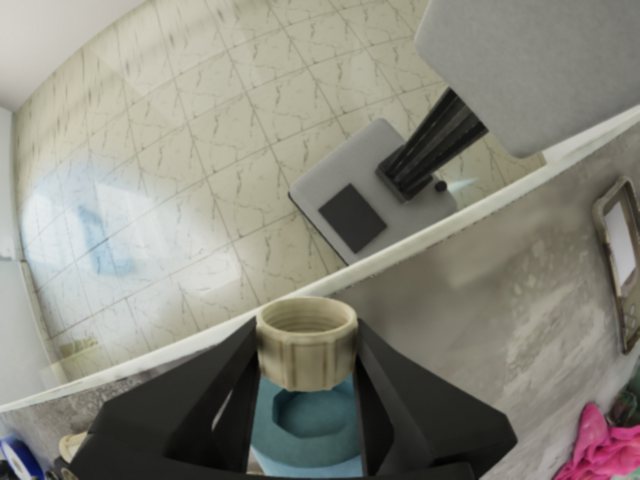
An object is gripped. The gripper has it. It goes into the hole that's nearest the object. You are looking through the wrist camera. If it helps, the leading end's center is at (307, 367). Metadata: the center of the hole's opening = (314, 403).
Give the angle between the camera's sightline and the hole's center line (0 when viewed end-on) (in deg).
44
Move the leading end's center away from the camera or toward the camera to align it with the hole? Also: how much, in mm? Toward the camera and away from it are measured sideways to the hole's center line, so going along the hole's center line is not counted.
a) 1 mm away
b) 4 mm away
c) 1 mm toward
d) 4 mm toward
b
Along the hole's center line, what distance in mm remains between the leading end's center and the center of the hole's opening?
26 mm
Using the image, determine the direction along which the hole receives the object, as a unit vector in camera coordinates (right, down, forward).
[0.14, 0.96, 0.25]
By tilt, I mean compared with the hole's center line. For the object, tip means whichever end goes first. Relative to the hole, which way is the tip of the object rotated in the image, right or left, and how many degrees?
Left, 9 degrees
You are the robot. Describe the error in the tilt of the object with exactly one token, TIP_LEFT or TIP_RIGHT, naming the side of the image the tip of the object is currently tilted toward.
TIP_LEFT
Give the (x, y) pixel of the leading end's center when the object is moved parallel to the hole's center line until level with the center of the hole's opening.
(316, 409)
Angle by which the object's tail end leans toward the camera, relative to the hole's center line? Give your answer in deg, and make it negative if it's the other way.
-5
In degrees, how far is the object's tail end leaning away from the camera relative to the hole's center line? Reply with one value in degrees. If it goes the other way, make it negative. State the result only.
5
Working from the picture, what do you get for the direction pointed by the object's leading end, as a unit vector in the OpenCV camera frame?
[0.00, 0.99, 0.15]
